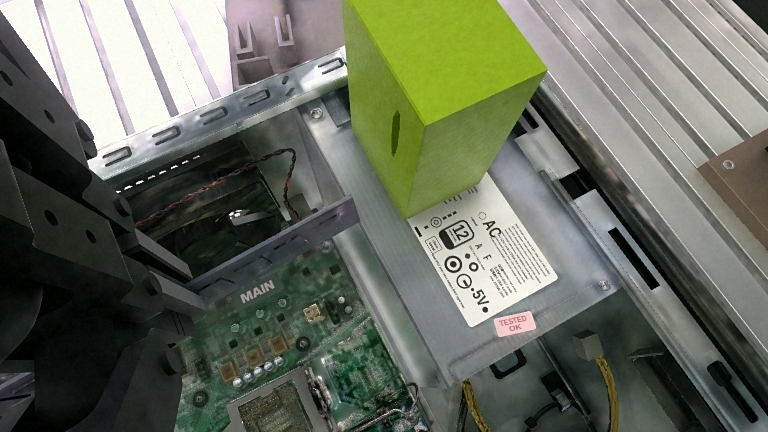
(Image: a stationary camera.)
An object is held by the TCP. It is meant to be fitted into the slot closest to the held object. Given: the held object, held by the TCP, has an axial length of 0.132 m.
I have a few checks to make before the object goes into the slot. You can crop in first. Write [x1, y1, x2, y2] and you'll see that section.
[100, 0, 500, 400]
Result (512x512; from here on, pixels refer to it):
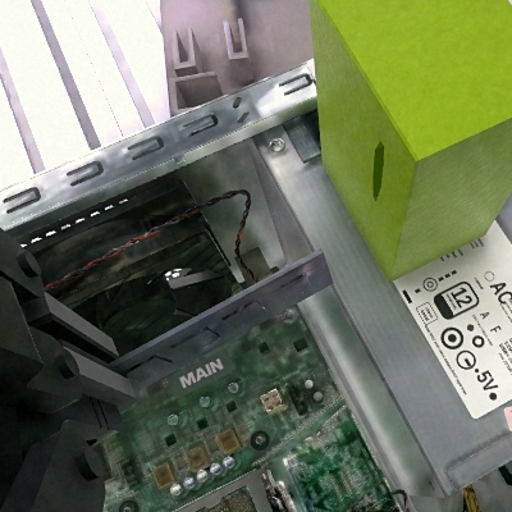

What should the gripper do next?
Tilt the object's tail end 3 degrees up in the image and 4 degrees closer to the camera, pivoting on its leading end. Move the object 16.2 mm up in the image and 7.3 mm closer to the camera. Then guide it straight in.
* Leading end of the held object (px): (327, 267)
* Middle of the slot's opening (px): (377, 173)
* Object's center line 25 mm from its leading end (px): (242, 314)
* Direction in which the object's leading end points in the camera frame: [0.87, -0.48, 0.10]
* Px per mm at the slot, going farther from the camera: 1.1
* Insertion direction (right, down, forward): [0.89, -0.43, 0.17]
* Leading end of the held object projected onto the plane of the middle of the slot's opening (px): (397, 234)
